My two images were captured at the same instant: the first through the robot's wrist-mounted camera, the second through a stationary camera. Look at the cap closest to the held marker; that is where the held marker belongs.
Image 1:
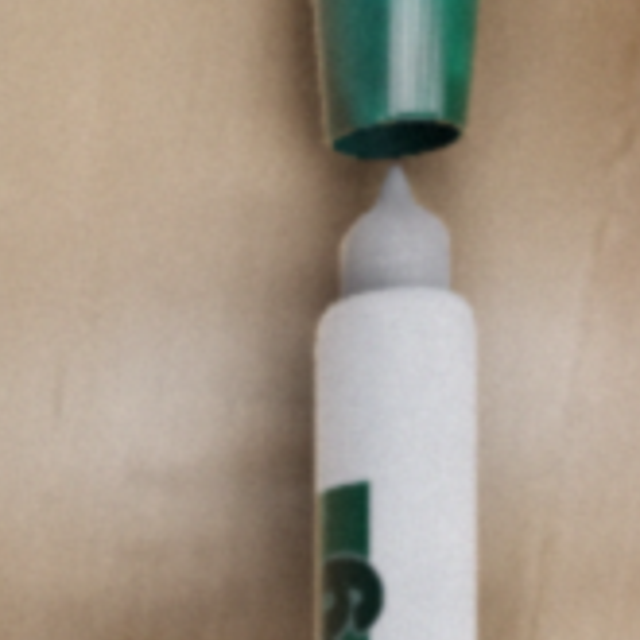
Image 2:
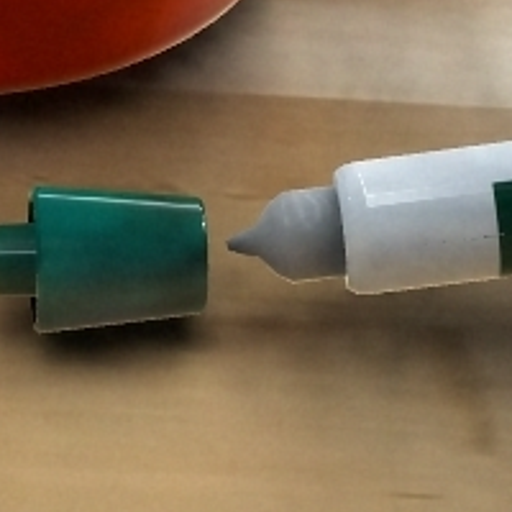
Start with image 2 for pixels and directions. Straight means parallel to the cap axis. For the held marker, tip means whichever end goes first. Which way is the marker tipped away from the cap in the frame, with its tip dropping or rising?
dropping
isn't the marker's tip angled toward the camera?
no
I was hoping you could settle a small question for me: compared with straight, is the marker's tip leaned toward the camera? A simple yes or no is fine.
No
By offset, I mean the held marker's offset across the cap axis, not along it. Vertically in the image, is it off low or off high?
High
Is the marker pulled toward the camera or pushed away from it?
pulled
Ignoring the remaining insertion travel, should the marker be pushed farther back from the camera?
Yes.
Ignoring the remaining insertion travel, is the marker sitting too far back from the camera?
No.
